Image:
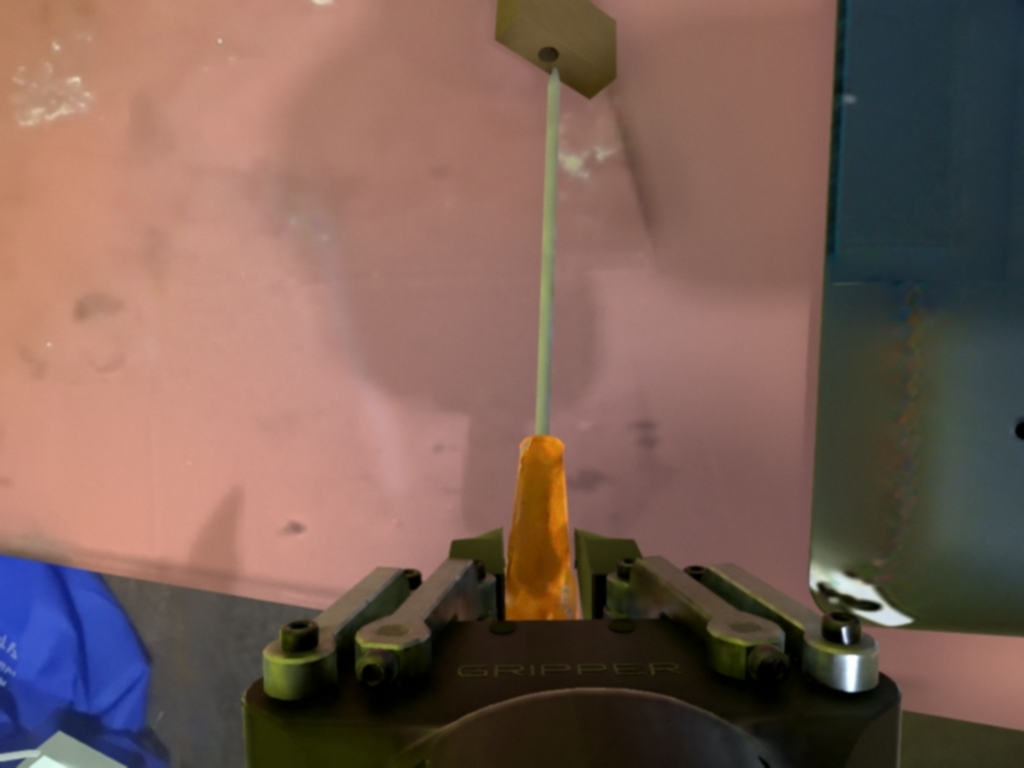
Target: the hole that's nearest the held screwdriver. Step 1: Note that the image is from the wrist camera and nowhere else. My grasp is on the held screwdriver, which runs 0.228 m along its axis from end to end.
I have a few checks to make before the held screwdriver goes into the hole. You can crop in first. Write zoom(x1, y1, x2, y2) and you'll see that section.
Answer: zoom(470, 20, 590, 140)
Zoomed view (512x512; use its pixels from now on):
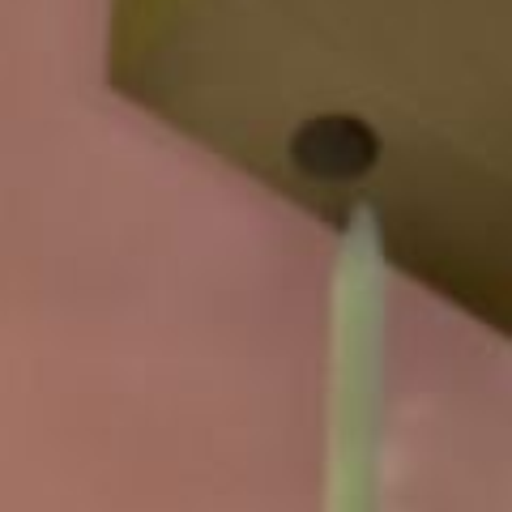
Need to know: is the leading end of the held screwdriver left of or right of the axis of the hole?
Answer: Right
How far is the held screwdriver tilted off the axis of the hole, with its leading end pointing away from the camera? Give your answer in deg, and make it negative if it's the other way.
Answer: -2
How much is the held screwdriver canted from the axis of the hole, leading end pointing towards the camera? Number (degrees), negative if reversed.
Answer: 2
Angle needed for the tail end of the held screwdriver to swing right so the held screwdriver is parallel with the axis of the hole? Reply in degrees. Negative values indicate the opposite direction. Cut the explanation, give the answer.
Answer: 0
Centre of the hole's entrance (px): (335, 148)
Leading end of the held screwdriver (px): (362, 210)
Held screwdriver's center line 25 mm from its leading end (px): (353, 453)
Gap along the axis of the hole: 5.1 mm
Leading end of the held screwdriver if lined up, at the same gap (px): (333, 194)
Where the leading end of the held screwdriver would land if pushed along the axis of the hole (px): (364, 163)
